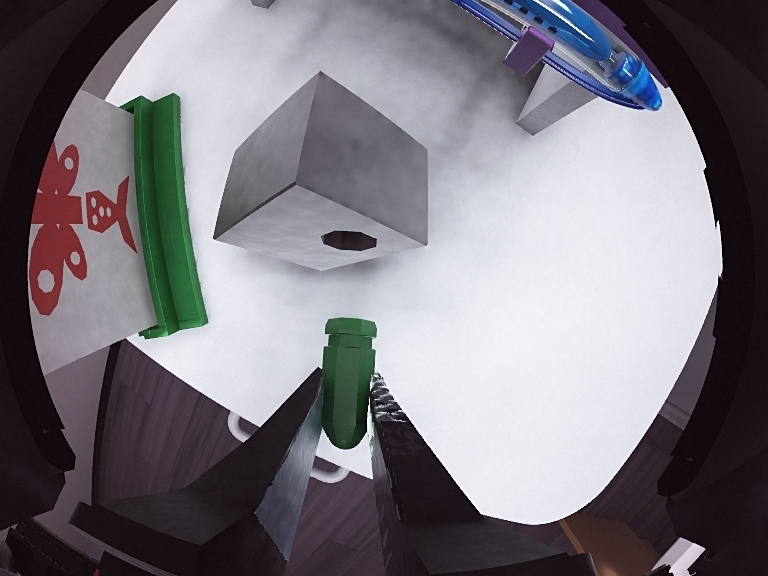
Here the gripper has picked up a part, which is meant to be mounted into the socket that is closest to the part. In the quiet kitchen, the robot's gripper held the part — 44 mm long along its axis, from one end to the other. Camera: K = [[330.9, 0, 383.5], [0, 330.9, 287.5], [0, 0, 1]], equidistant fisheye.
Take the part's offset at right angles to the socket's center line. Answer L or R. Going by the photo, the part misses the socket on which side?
R

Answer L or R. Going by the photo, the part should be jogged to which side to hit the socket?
L

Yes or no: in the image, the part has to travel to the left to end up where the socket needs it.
Yes

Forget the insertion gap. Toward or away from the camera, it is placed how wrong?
Too far away from the camera

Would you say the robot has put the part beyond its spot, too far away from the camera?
Yes
